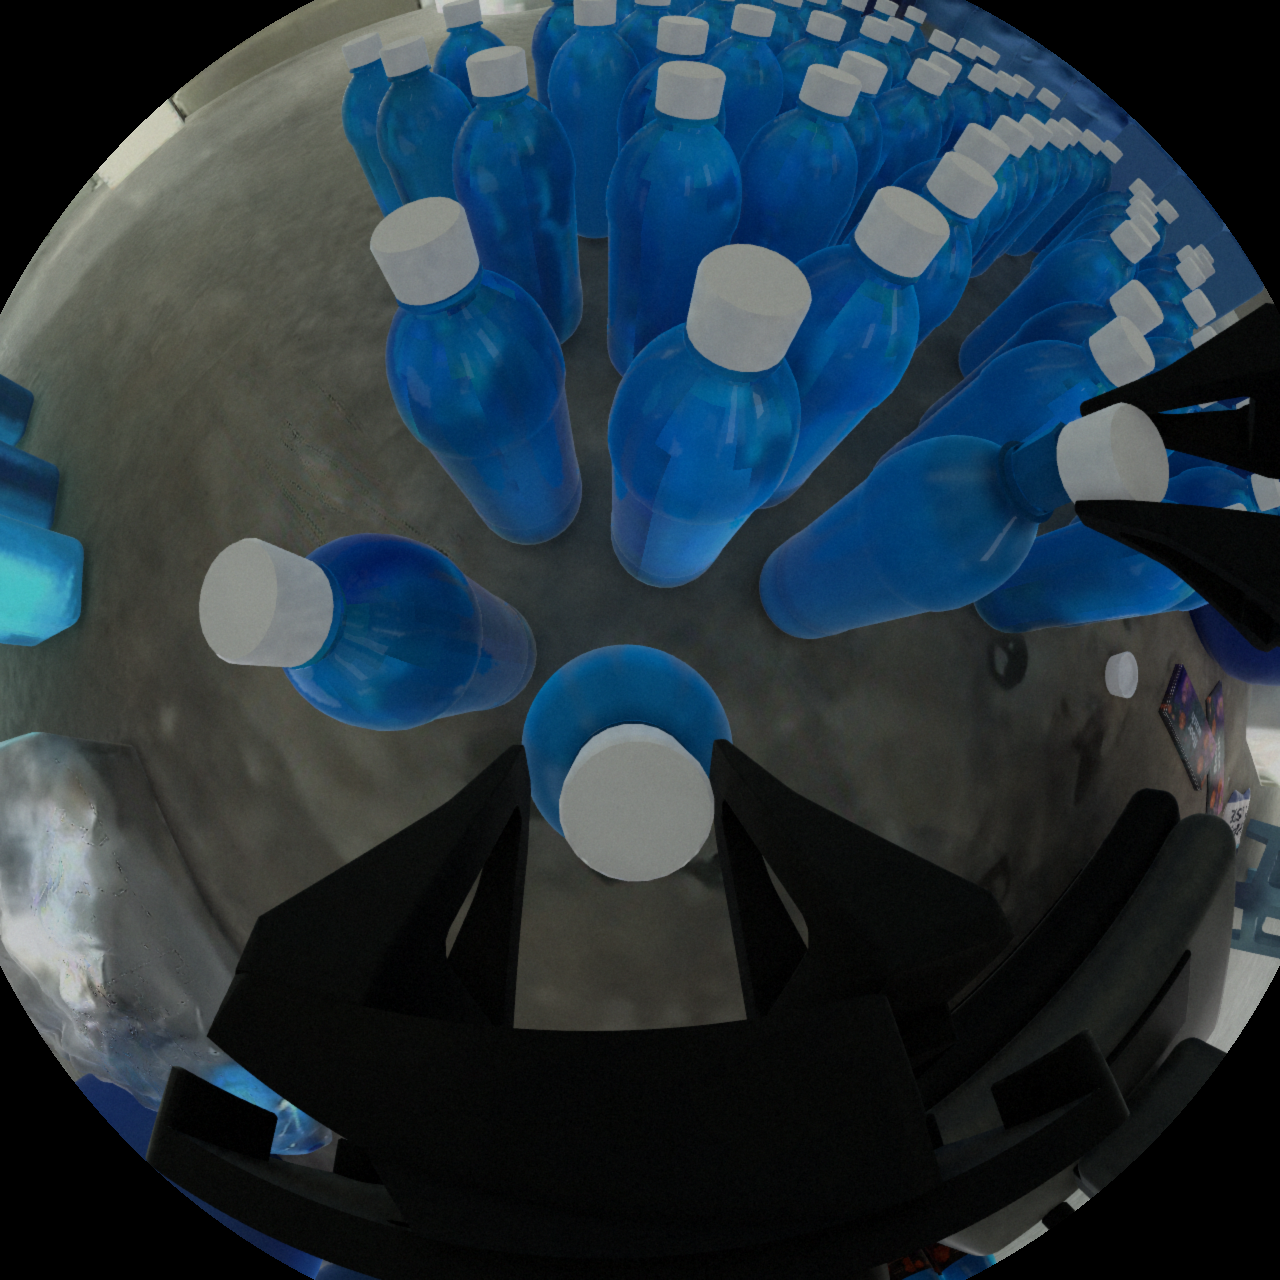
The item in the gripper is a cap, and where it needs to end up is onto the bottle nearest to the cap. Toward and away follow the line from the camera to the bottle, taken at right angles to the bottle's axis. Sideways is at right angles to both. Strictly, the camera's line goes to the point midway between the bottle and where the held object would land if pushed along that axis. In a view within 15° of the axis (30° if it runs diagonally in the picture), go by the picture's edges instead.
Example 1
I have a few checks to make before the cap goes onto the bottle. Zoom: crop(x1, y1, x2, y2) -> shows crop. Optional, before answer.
crop(990, 380, 1170, 560)
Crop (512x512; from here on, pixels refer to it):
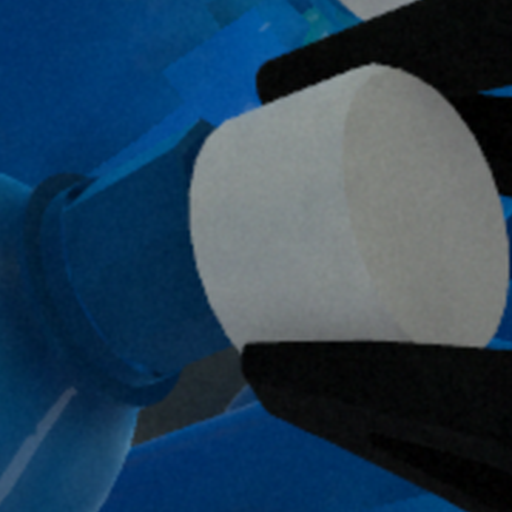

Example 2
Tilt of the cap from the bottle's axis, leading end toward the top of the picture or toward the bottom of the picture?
Up

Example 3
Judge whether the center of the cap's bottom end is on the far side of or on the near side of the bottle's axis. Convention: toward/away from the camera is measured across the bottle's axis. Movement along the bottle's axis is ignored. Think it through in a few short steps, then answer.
Leading end at (285, 250), bottle at (242, 219)
Gap along the axis ≈ 7.0 mm
Pushed straight on, it lands at (242, 270)
Its miss has a component of 21.4 px to the near side
Scale that way ≈ 3.98 px/mm
Offset = 21.4 / 3.98 = 5.4 mm
=> Near side

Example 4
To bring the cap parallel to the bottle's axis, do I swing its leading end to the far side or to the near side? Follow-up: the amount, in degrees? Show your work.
If it were straight, the cap would be seen about 60° from end-on
It's seen about 46° from end-on
Its tail end leans 60 - 46 = 14° to the near side, so its leading end points to the far side
=> Near side, 14 degrees

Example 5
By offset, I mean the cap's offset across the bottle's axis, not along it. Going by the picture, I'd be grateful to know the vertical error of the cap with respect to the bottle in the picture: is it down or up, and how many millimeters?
Down, 5.2 mm

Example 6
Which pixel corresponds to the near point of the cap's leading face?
(203, 287)

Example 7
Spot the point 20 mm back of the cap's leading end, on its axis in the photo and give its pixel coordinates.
(405, 220)

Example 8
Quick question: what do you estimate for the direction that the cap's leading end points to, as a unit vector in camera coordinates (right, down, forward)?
[0.13, -0.12, 0.98]

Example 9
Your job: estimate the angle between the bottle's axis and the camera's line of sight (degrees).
59 degrees

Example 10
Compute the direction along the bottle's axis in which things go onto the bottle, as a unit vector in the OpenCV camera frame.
[-0.05, 0.08, 1.00]
